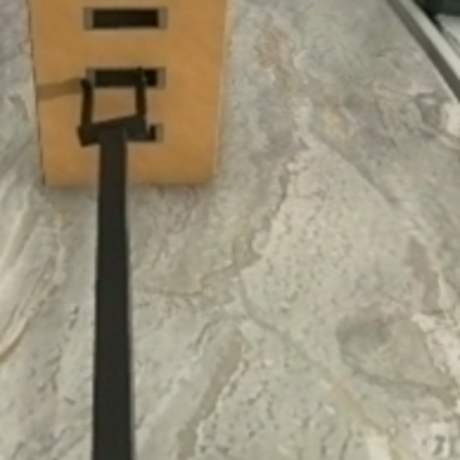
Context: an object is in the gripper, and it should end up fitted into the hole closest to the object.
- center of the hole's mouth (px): (125, 78)

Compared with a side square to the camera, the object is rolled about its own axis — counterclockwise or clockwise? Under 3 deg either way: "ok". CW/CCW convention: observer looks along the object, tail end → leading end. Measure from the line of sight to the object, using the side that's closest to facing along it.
counterclockwise
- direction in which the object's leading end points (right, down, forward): [-0.01, -0.75, 0.66]
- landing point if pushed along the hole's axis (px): (113, 78)

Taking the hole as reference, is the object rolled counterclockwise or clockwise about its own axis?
counterclockwise
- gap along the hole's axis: 0 mm

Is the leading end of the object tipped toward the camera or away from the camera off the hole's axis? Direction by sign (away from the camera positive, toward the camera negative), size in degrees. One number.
1
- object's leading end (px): (113, 79)
